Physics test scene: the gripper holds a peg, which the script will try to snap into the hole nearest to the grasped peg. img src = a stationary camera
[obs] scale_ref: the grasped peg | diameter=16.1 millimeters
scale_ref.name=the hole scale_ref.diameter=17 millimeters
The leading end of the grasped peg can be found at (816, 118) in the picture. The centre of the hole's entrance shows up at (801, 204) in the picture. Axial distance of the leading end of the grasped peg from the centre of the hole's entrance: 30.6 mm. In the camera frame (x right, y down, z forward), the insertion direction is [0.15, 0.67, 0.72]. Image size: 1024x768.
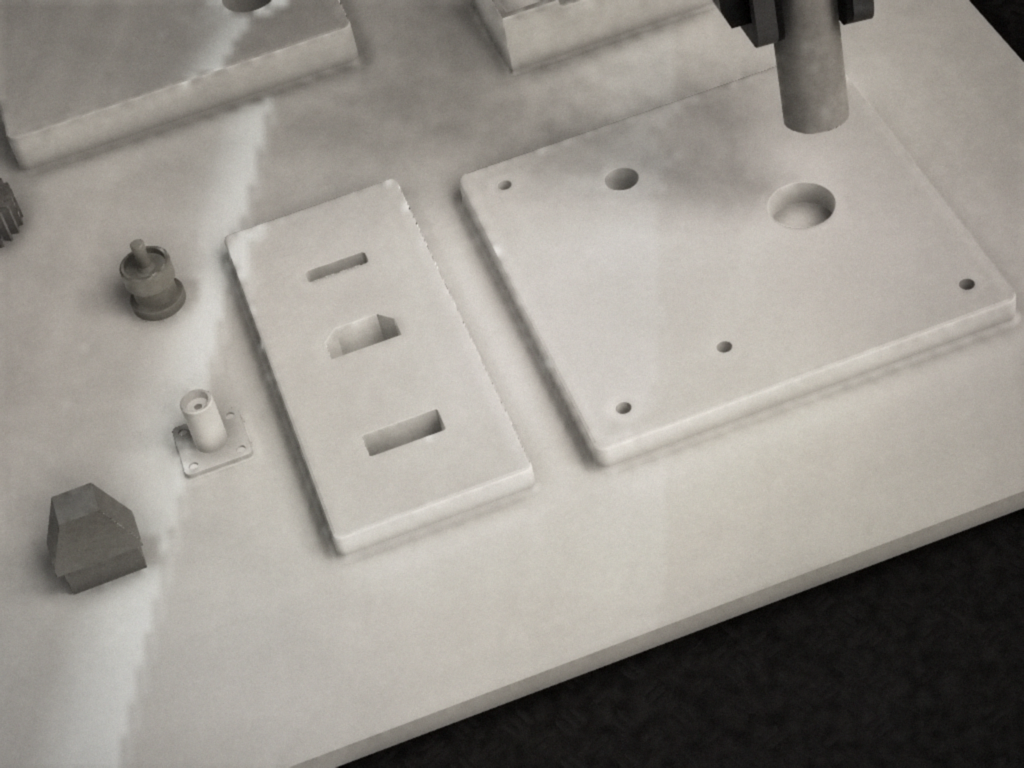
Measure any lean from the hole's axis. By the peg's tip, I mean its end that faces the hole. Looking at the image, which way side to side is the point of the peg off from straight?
Right
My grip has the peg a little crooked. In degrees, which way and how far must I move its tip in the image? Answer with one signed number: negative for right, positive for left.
3°
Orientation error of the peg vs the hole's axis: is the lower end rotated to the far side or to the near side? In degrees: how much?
13° to the near side
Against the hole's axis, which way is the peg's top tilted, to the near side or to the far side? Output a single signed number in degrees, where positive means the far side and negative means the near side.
+13
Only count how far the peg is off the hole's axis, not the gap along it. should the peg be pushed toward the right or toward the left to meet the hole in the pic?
toward the left
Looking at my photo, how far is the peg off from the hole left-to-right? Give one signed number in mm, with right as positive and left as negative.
+5.2 mm
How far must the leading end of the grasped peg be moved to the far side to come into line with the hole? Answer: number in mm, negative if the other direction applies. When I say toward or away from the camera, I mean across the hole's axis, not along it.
+2.7
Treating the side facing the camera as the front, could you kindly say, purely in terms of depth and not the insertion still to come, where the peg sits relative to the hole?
In front of it
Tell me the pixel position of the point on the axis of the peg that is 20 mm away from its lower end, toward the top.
(808, 45)
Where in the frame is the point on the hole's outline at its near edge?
(802, 227)
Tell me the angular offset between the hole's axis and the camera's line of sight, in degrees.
47
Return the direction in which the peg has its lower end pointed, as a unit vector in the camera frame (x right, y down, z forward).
[0.19, 0.82, 0.55]
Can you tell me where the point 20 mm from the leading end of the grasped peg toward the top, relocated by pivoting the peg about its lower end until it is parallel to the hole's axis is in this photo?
(812, 54)
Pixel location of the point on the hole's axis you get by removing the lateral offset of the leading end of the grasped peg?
(794, 113)
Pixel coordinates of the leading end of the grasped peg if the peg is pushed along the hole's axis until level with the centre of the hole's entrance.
(822, 210)
